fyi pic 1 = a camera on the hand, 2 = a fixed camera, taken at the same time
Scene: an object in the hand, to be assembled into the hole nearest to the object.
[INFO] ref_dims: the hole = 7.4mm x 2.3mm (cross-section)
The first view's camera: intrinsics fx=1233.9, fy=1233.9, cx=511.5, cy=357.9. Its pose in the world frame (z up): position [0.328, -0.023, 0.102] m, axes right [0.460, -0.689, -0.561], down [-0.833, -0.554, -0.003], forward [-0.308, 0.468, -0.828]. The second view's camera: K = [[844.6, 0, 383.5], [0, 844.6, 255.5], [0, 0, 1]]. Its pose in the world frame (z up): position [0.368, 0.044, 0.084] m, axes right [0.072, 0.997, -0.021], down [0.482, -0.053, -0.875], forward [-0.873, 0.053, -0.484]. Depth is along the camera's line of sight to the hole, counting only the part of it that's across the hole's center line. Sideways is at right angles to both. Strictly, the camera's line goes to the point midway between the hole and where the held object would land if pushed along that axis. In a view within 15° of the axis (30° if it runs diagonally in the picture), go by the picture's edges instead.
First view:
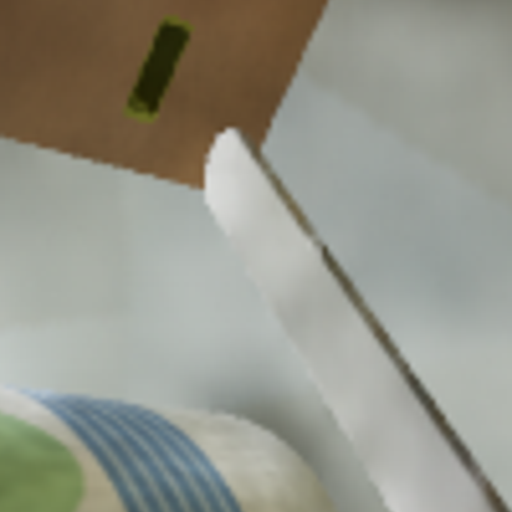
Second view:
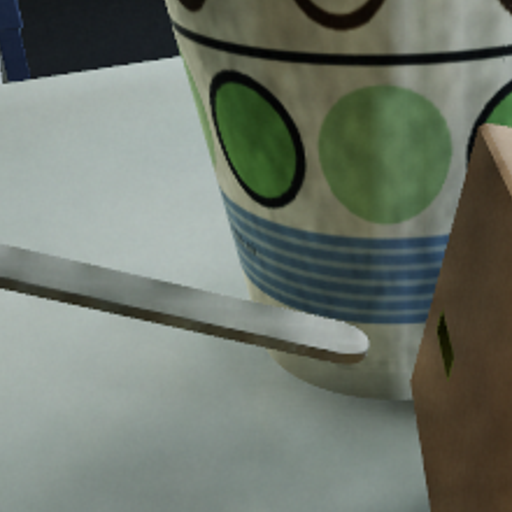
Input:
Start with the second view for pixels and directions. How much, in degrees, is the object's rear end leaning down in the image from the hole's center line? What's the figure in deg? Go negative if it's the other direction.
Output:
-5.6

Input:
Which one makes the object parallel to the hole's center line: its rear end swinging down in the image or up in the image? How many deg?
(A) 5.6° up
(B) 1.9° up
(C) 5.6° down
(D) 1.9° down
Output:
C

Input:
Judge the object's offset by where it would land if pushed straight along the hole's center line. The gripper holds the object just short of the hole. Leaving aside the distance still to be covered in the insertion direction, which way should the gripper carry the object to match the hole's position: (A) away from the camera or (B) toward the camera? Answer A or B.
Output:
B

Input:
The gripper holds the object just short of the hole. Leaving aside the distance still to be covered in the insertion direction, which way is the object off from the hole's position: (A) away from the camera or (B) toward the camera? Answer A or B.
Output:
A

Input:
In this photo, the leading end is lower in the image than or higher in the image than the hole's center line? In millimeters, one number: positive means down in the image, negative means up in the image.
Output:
1.4
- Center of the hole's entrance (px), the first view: [158, 69]
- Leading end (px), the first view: [217, 152]
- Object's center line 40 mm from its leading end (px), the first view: [439, 496]
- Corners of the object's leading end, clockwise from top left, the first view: [221, 119], [237, 123], [213, 185], [197, 182]
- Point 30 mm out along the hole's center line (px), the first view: [336, 259]
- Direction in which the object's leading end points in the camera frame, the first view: [-0.47, -0.59, 0.66]
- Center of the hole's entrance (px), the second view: [445, 343]
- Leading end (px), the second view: [368, 348]
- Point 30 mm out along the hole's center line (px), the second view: [111, 301]
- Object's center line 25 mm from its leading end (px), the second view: [107, 289]
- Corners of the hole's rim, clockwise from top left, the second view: [442, 311], [453, 357], [447, 378], [437, 331]
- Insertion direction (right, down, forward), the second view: [0.98, 0.14, 0.16]
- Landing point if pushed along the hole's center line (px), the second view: [431, 356]
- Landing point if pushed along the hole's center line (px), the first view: [185, 118]

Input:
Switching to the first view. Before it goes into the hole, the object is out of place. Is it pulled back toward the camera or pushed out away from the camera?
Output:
Pushed out
